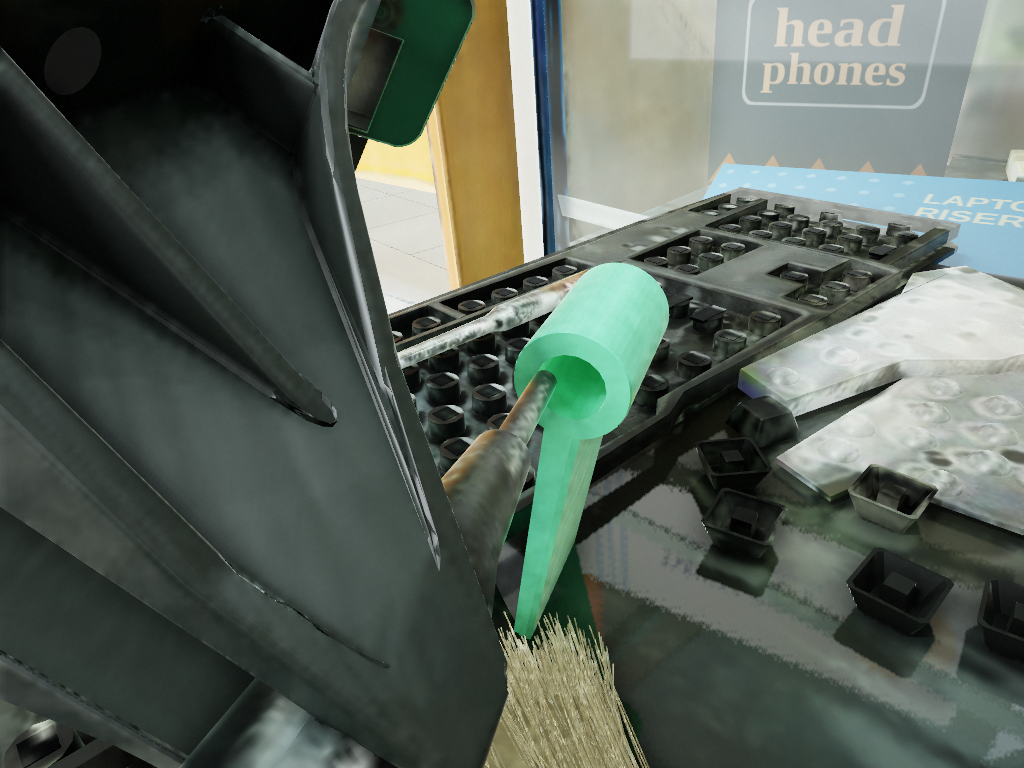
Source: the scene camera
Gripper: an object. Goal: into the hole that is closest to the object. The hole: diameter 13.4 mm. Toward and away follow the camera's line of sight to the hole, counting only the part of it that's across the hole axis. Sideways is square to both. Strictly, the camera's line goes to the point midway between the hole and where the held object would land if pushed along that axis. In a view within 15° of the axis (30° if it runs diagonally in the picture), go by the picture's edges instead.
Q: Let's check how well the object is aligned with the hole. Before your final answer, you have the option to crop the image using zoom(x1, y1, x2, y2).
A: zoom(450, 290, 690, 530)
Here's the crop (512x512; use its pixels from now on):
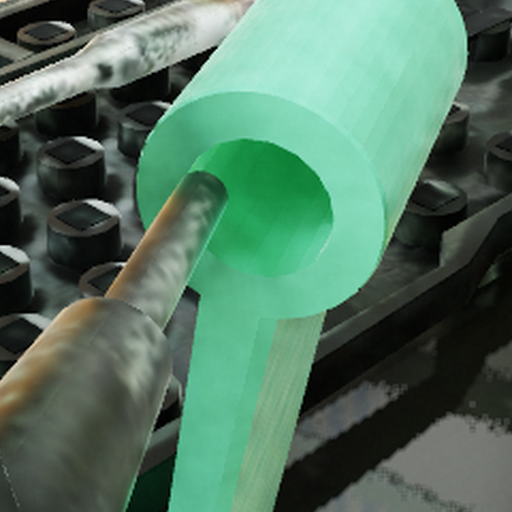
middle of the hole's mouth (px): [257, 209]
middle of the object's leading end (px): [202, 193]
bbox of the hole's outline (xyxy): [183, 139, 333, 276]
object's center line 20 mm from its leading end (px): [125, 327]
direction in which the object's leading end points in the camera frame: [0.32, -0.49, 0.81]
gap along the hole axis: 0.29 cm
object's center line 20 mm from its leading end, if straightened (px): [114, 321]
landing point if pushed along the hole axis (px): [213, 178]
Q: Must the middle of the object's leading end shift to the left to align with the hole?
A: no
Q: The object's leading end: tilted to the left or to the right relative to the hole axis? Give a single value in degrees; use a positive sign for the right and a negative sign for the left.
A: -2.7
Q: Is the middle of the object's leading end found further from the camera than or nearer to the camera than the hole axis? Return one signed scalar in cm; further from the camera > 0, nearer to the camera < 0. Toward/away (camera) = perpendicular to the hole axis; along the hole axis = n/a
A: -0.03
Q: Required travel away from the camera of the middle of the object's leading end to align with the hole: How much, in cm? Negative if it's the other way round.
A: 0.03
